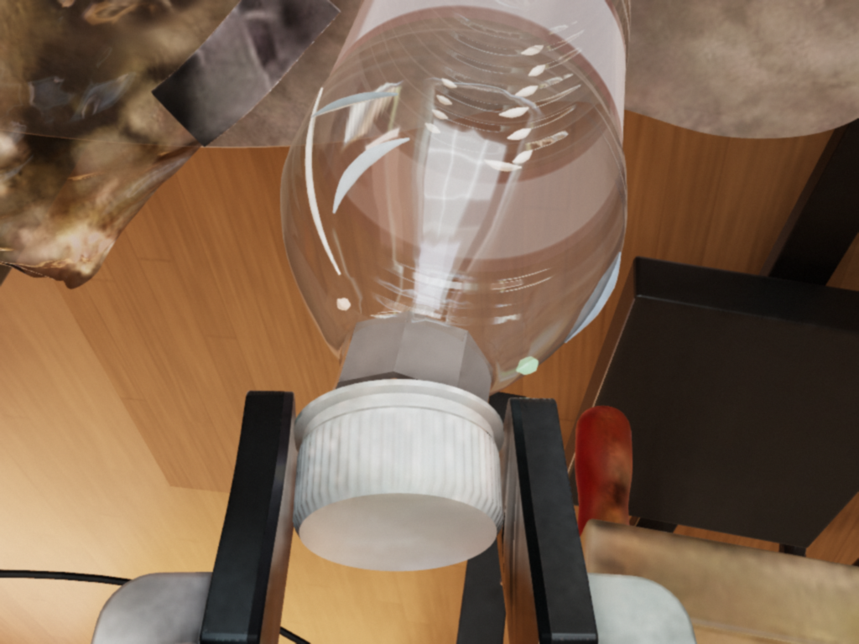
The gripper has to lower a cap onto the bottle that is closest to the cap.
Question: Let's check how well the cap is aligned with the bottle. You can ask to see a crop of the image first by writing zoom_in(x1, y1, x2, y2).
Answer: zoom_in(190, 284, 550, 644)
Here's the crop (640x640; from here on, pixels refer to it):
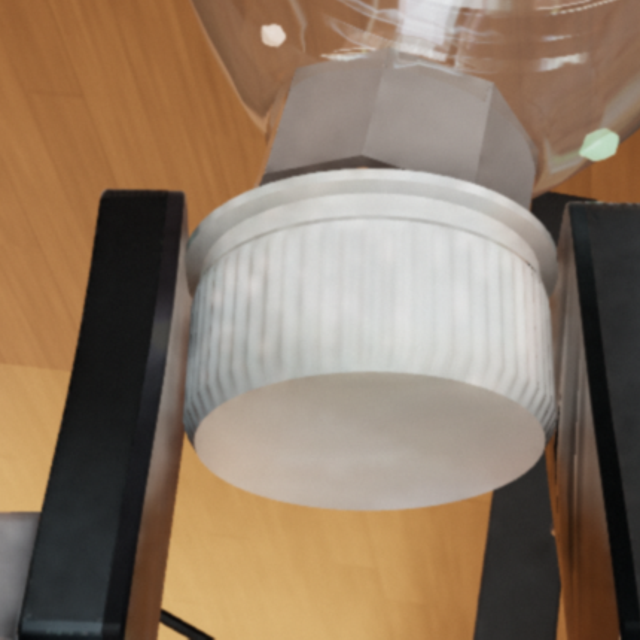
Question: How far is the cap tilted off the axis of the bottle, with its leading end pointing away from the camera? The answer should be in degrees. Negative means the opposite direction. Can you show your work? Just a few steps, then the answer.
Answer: If it were straight, the cap would be seen about 57° from end-on
It's seen about 61° from end-on
Its back end leans 61 - 57 = 4° away from the camera, so its leading end points toward the camera
Final answer: -4
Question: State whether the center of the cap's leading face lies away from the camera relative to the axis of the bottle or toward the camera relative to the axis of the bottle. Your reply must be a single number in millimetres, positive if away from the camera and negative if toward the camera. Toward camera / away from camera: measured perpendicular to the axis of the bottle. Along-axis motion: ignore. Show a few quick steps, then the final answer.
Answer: Leading end at [371, 266], bottle at [378, 245]
Gap along the axis ≈ 4.1 mm
Pushed straight on, it lands at [380, 226]
Its miss has a component of 19.3 px toward the camera
Scale that way ≈ 6.7 px/mm
Offset = 19.3 / 6.7 = 2.9 mm
Final answer: -2.9
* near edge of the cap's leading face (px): [397, 166]
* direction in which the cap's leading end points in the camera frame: [-0.02, -0.80, 0.59]
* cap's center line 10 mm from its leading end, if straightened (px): [346, 372]
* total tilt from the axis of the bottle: 12°
